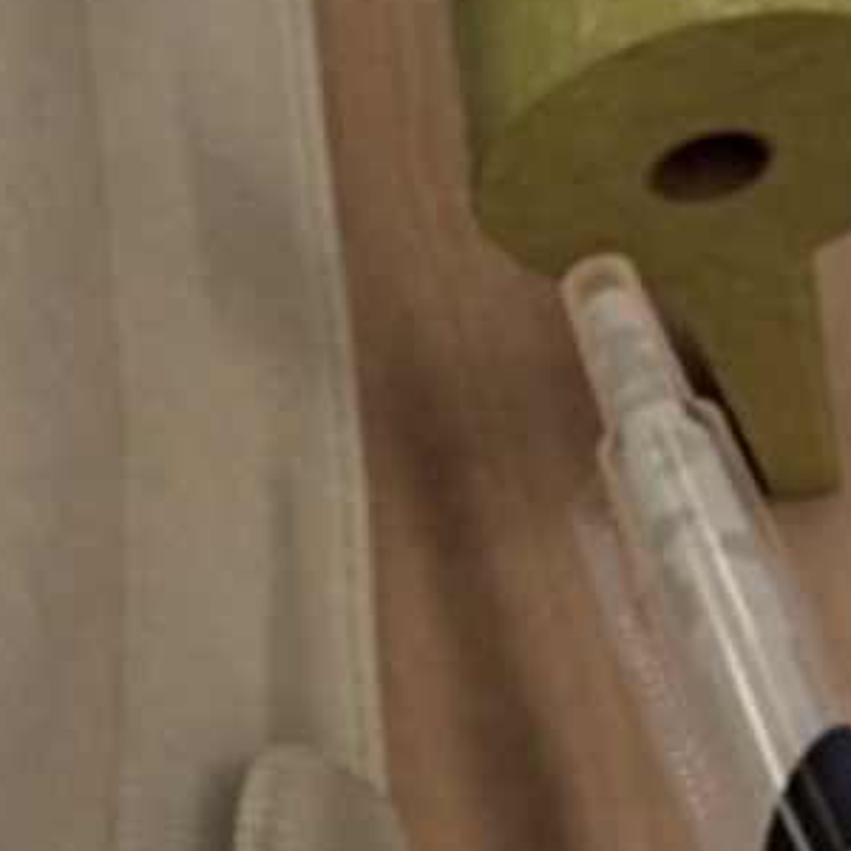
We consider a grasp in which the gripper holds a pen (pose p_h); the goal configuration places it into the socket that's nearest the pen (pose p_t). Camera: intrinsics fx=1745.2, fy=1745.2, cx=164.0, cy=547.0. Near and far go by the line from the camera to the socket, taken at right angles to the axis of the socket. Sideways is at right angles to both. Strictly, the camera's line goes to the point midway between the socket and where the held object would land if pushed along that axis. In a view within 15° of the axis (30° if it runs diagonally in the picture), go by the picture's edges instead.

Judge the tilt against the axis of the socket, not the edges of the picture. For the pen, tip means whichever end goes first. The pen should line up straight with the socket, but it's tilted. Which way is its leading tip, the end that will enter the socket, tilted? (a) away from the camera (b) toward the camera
a
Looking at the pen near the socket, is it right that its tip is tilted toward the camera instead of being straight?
No
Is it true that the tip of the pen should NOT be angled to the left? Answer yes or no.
yes
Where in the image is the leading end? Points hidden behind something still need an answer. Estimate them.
(595,277)
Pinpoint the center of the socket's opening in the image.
(710,167)
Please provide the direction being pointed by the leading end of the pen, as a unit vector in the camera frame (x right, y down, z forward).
[-0.16, -0.82, 0.55]
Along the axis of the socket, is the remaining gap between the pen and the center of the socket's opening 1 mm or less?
No
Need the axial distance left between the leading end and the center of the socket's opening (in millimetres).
9 mm
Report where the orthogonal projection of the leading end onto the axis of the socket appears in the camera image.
(730,263)
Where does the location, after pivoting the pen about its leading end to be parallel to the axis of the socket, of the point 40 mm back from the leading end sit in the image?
(681,771)
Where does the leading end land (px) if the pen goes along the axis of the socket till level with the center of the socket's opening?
(579,182)
